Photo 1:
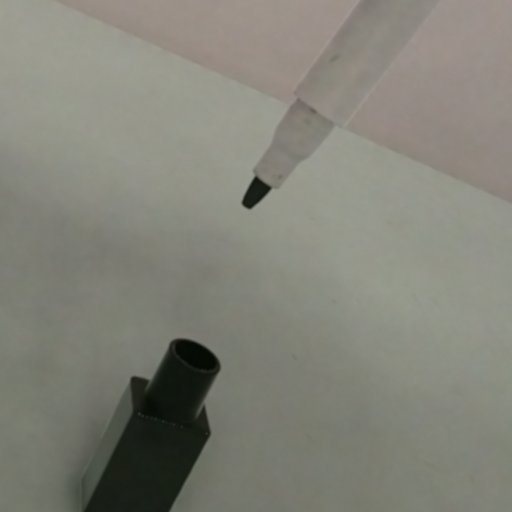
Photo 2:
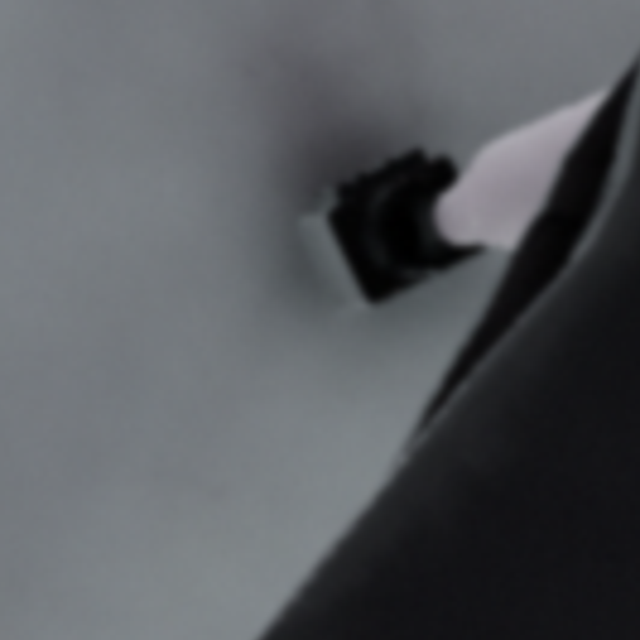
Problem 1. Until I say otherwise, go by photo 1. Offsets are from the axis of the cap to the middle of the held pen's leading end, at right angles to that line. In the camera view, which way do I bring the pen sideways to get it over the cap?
To the right

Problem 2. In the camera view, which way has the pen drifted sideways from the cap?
To the left

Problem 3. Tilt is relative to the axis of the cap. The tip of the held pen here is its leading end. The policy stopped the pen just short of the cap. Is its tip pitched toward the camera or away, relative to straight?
Its tip is pitched toward the camera.

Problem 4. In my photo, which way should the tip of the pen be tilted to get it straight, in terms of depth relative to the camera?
Away from the camera

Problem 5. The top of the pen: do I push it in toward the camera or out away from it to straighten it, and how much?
In toward the camera, 4 degrees

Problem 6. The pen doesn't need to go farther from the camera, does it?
Yes, it does.

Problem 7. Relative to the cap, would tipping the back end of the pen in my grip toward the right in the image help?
No

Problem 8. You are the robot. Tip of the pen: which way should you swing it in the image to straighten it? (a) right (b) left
a

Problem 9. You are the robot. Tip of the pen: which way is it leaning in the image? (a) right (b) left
b
